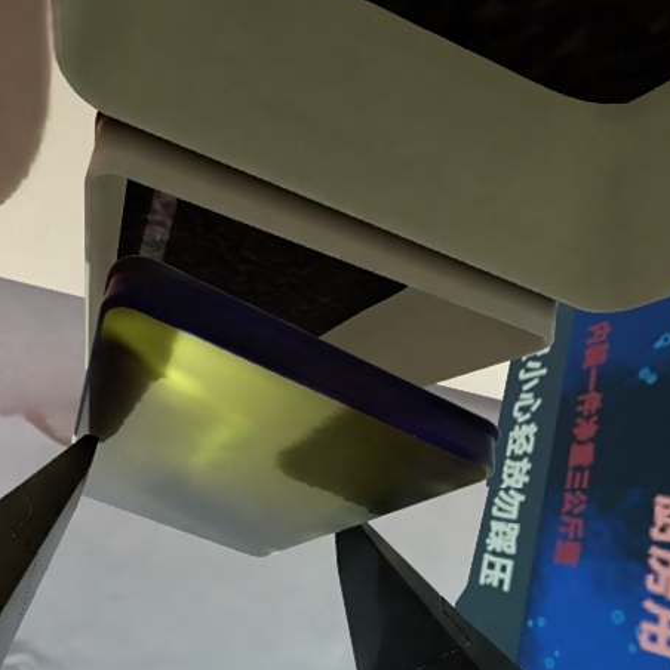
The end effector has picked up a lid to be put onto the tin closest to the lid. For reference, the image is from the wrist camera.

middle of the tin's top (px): (239, 363)
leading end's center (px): (224, 453)
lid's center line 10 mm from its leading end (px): (216, 480)
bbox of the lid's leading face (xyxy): [67, 236, 518, 538]
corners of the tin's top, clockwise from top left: (80, 152), (573, 342), (289, 429), (84, 372)
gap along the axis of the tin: 24.1 mm
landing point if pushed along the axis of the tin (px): (238, 382)
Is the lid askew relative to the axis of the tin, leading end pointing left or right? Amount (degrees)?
right, 3°
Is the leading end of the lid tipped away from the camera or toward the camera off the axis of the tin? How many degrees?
away, 18°
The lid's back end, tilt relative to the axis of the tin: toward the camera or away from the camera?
toward
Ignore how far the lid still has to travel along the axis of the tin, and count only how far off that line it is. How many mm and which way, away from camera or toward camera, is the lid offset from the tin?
18.7 mm away from the camera.
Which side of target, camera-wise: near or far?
Far.
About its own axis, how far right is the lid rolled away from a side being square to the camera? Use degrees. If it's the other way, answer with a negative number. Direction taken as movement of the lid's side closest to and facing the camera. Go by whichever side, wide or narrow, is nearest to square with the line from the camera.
15
